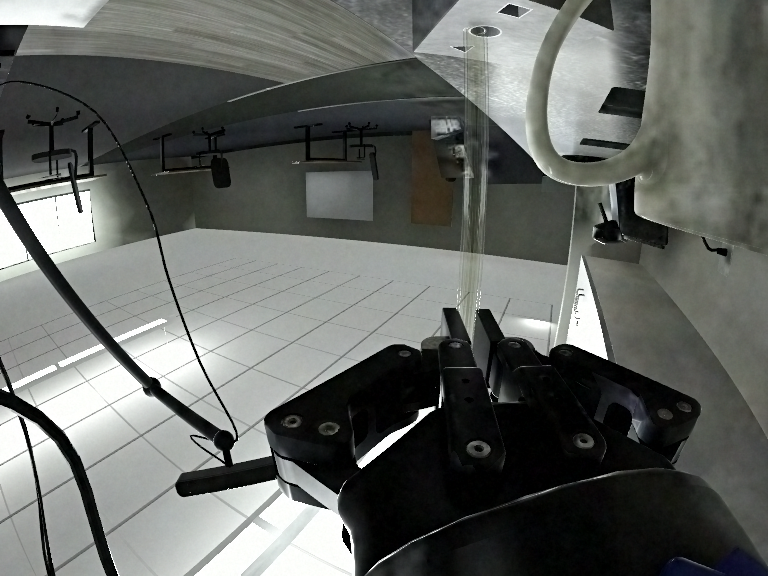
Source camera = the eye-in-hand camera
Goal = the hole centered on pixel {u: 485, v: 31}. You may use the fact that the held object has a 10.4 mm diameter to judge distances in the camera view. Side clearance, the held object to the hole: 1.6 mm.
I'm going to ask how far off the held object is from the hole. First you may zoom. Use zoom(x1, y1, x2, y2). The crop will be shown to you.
zoom(440, 0, 560, 120)
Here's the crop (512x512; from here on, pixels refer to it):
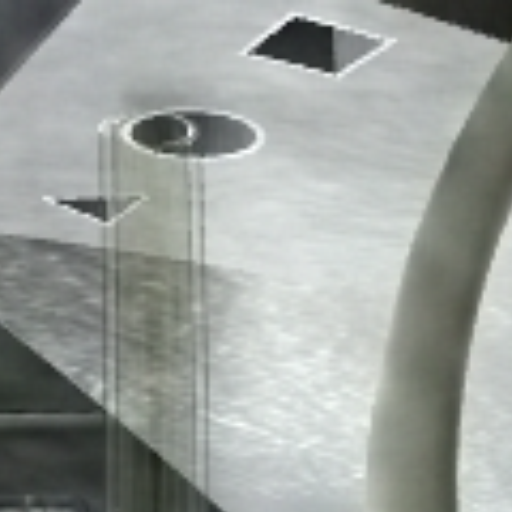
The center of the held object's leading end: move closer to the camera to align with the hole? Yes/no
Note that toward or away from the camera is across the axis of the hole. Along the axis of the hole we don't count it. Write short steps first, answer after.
Leading end at [149, 129], hole at [193, 135]
Gap along the axis ≈ 3.0 mm
Pushed straight in, it lands at [148, 104]
Its miss has a component of 30.1 px closer to the camera
Scale that way ≈ 3.49 px/mm
Offset = 30.1 / 3.49 = 8.6 mm
So: No
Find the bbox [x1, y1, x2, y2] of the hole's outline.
[129, 111, 257, 157]
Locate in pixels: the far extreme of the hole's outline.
[193, 157]
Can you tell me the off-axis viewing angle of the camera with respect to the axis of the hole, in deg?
67°
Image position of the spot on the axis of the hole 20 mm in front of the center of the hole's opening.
[198, 301]
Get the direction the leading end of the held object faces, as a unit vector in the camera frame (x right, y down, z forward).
[0.01, -0.95, -0.30]
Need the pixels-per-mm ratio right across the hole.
9.3
